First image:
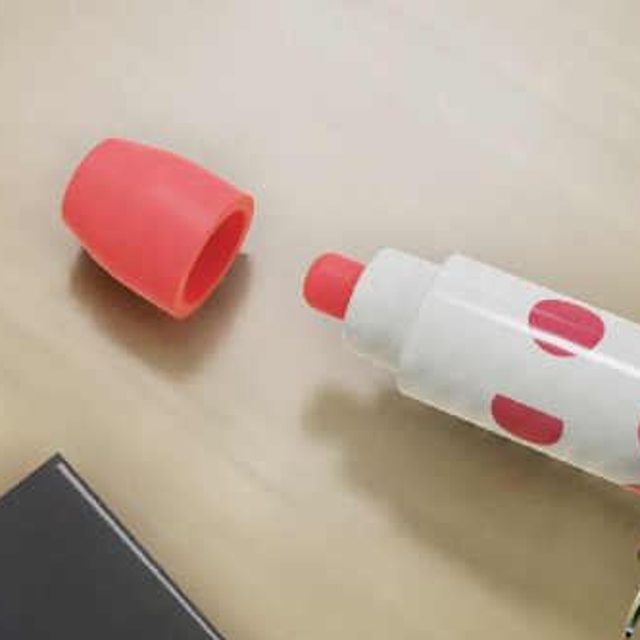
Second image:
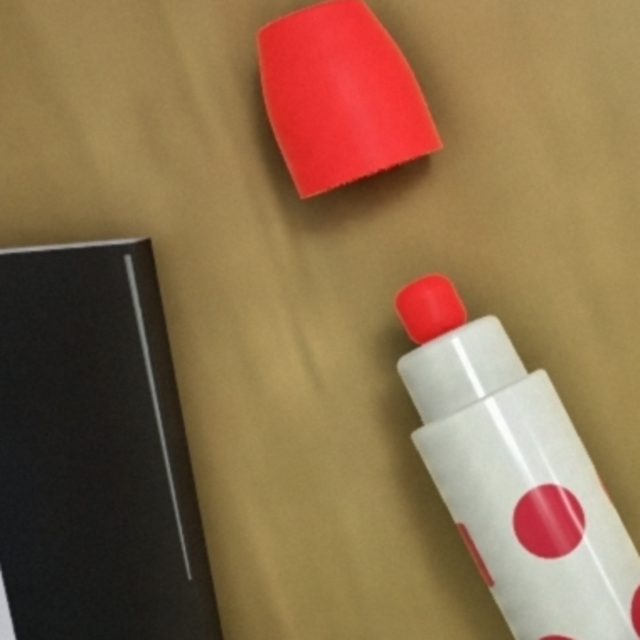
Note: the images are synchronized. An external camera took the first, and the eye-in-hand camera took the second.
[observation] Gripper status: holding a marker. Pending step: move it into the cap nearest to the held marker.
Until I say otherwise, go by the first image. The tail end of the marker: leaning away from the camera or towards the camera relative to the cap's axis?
Towards
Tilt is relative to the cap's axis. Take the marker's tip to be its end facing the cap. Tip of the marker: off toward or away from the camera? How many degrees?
Away, 6°
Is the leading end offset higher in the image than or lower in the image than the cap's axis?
Higher
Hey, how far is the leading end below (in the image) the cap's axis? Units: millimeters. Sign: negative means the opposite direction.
-4.2
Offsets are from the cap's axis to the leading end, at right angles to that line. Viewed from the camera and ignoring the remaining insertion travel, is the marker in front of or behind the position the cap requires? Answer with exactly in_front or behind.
in_front
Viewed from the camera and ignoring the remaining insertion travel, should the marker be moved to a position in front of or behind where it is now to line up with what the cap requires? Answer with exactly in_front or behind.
behind
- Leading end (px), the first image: (310, 275)
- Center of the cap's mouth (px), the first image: (214, 257)
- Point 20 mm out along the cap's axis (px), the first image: (351, 342)
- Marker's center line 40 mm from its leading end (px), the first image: (636, 407)
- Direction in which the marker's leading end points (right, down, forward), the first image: [-0.88, -0.38, 0.27]
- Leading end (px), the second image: (416, 281)
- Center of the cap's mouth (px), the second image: (372, 172)
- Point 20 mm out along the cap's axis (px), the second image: (437, 332)
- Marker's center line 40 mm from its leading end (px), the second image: (576, 594)
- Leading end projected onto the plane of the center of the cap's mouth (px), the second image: (371, 172)
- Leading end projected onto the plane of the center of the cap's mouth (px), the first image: (218, 218)
